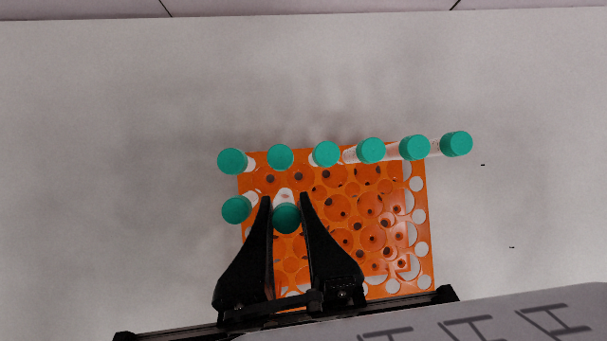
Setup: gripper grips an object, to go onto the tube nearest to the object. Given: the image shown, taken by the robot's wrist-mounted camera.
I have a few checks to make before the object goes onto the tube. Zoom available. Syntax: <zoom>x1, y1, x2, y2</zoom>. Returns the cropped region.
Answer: <zoom>210, 160, 310, 260</zoom>
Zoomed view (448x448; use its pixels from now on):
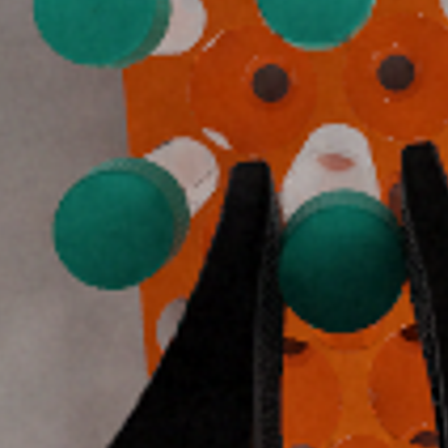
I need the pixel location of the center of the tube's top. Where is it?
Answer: [330, 196]
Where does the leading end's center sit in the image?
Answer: [343, 253]
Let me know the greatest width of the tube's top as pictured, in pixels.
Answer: 100 px
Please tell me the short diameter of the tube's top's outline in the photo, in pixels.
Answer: 97 px
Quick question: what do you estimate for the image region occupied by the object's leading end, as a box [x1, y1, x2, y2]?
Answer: [278, 188, 407, 318]
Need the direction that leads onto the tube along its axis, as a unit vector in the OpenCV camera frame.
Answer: [-0.07, 0.01, 1.00]
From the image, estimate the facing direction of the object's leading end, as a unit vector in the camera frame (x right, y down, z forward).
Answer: [-0.07, 0.00, 1.00]
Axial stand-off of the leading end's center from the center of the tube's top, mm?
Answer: Unclear when looking along the axis: probably 0 to 15 mm. A look from the side would help.
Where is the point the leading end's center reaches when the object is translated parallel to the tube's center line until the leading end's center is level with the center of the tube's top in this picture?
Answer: [343, 250]
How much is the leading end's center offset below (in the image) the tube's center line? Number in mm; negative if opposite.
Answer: 9
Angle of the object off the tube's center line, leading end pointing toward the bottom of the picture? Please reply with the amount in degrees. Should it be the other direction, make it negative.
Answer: -1
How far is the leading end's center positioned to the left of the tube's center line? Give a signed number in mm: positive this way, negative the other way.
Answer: -2
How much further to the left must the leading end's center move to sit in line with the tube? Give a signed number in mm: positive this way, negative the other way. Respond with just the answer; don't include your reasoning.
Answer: 2
